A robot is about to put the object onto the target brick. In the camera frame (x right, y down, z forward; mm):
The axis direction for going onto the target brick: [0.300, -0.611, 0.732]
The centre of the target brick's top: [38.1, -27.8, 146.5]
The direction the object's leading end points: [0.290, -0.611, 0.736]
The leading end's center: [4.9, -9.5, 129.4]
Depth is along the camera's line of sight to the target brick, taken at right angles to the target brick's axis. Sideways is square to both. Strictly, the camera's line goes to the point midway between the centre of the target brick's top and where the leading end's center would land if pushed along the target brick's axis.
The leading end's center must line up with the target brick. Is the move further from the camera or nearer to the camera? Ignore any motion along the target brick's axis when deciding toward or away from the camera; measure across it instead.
Nearer
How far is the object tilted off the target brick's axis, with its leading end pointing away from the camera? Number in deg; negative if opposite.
0
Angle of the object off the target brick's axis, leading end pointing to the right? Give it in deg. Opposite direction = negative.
-1
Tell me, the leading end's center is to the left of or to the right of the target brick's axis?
Left
